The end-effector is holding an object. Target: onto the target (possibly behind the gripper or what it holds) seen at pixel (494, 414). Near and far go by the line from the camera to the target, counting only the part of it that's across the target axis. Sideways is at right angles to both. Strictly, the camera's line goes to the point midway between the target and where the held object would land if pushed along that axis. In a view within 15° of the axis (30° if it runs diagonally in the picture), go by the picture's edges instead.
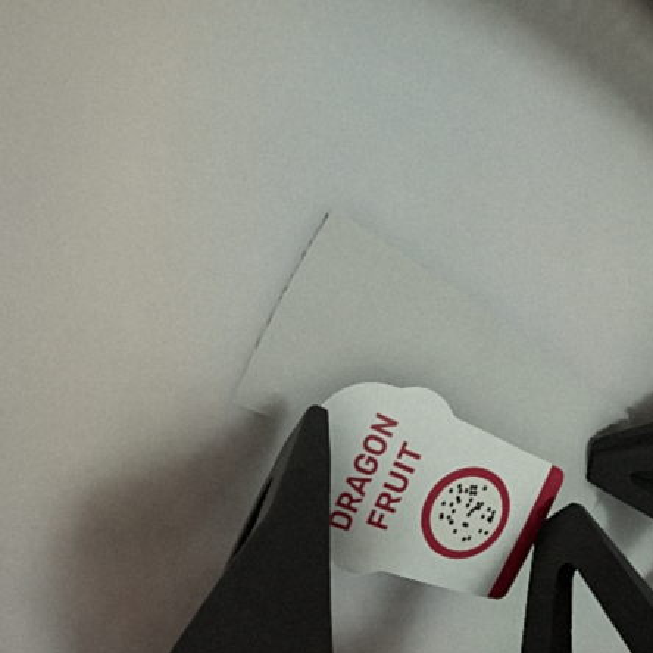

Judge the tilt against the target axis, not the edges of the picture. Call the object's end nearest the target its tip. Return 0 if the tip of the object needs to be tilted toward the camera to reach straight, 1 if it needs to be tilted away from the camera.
0

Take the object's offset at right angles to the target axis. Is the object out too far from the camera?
No

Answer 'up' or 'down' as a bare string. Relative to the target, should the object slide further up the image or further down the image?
up

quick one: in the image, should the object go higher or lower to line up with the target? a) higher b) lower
a

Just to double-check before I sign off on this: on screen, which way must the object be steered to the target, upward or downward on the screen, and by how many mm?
Upward, 27.0 mm

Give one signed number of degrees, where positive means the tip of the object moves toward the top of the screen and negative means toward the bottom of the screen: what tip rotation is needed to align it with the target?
3.1
